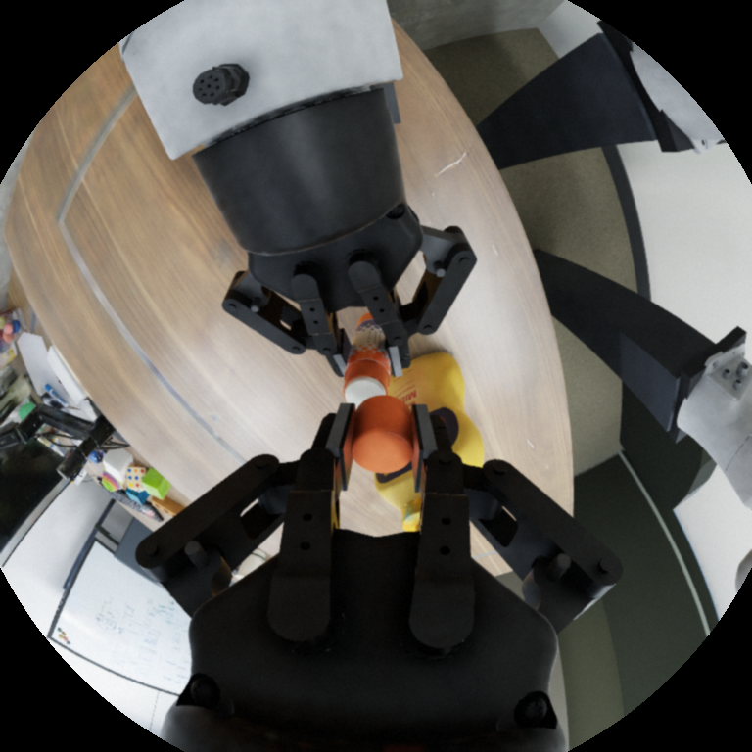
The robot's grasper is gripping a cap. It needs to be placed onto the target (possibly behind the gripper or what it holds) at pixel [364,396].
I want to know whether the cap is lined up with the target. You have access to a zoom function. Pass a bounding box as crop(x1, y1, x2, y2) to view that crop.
crop(280, 330, 430, 480)
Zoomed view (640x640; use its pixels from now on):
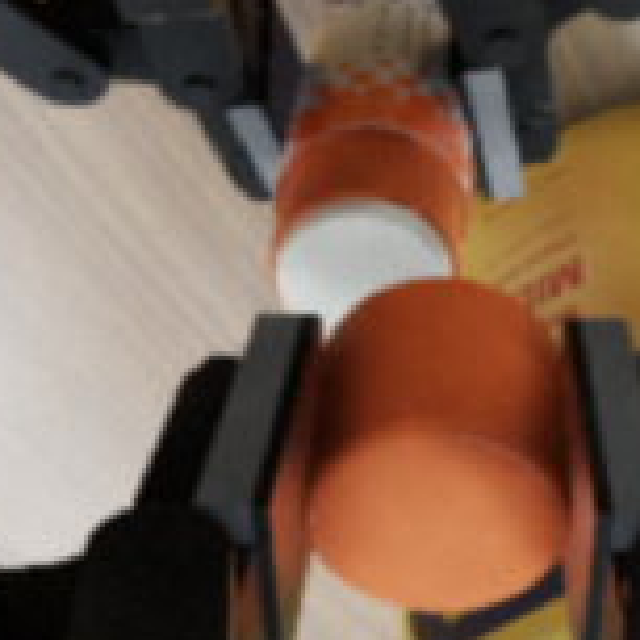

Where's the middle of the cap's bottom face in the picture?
[441, 376]

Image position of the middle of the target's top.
[361, 284]

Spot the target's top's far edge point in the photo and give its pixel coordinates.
[356, 352]

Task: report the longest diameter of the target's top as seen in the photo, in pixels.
176 px

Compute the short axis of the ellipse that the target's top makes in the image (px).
140 px

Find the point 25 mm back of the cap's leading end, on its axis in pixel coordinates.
[436, 531]

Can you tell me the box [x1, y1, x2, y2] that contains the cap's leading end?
[322, 277, 561, 464]

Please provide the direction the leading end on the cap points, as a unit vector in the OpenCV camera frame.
[0.04, -0.50, 0.87]

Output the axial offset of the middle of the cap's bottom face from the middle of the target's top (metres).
0.0195 m

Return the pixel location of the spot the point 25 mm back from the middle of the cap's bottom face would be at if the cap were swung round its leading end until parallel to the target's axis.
[433, 539]

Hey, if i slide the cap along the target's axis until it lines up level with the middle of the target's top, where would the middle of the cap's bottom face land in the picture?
[446, 275]

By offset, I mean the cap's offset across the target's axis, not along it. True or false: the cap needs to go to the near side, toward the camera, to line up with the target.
False

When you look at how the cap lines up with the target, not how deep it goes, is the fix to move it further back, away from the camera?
Yes

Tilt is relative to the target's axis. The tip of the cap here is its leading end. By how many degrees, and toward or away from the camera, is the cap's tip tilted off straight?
3 degrees, away from the camera.

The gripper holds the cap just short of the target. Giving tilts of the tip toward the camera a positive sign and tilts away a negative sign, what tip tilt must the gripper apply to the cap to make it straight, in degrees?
+3°
